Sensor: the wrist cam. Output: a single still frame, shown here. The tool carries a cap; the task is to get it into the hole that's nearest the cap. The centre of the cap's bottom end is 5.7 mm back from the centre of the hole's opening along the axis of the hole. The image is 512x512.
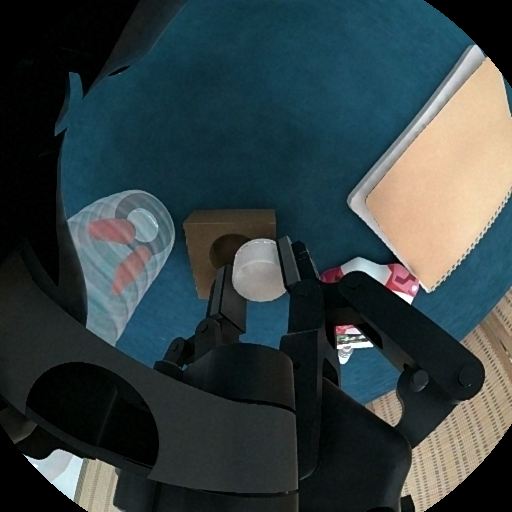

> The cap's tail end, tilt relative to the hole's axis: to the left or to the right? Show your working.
Leading end at (261, 260)
20 mm back along its center line: (262, 283)
If it were straight, that would be at (260, 281)
The difference has a component of 2.4 px to the right
At about 1.85 px/mm, that's 2.4 / 1.85 = 1.3 mm
Its tail end leans asin(1.3 / 20) = 4° that way, so its leading end points to the left
Answer: Right
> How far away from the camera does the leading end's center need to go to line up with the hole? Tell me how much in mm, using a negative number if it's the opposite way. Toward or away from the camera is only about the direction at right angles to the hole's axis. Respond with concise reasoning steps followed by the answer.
Leading end at (261, 260), hole at (234, 256)
Gap along the axis ≈ 5.7 mm
Pushed straight in, it lands at (261, 255)
Its miss has a component of 5.0 px nearer to the camera
Scale that way ≈ 1.32 px/mm
Offset = 5.0 / 1.32 = 3.8 mm
Answer: 3.8
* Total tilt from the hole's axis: 6°
